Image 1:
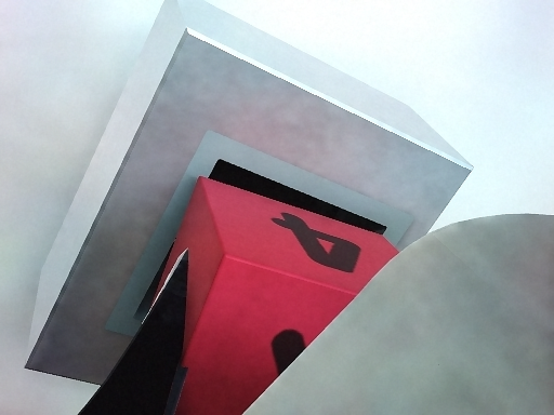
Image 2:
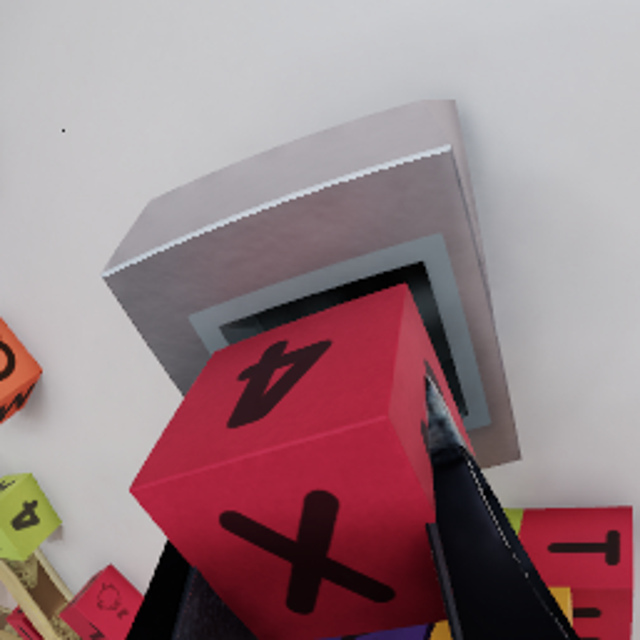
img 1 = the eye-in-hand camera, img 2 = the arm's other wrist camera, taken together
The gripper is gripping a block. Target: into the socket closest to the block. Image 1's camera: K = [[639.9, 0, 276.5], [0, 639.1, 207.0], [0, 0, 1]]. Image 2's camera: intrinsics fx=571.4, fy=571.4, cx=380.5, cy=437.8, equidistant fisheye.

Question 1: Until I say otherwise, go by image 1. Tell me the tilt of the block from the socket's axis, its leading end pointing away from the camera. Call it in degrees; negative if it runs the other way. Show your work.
Leading end at (258,295)
30 mm back along its center line: (283,356)
If it were straight, that would be at (284,380)
The difference has a component of 20.9 px towards the camera
At about 3.37 px/mm, that's 20.9 / 3.37 = 6.2 mm
Its tail end leans asin(6.2 / 30) = 12° that way, so its leading end points away from the camera
Final answer: 12
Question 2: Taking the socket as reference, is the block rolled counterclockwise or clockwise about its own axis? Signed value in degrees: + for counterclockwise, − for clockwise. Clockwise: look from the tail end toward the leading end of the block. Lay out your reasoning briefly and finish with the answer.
Across its leading end, its midline runs from (164,269) to (345,319)
Matched to the socket, that would run from (167,261) to (342,326)
So it's rolled about 5° counterclockwise
Final answer: 5
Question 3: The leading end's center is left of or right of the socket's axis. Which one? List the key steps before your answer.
Leading end at (258,295), socket at (261,272)
Gap along the axis ≈ 9.4 mm
Pushed straight in, it lands at (252,273)
Its miss has a component of 8.7 px left
Scale that way ≈ 3.76 px/mm
Offset = 8.7 / 3.76 = 2.3 mm
Final answer: Left
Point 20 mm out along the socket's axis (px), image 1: (276,320)
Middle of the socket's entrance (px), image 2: (352,373)
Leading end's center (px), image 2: (347,403)
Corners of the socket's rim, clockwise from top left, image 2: (217,326), (423,260), (468,415), (299,460)
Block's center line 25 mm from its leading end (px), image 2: (331,469)
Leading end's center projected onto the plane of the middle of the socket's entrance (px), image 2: (346,378)
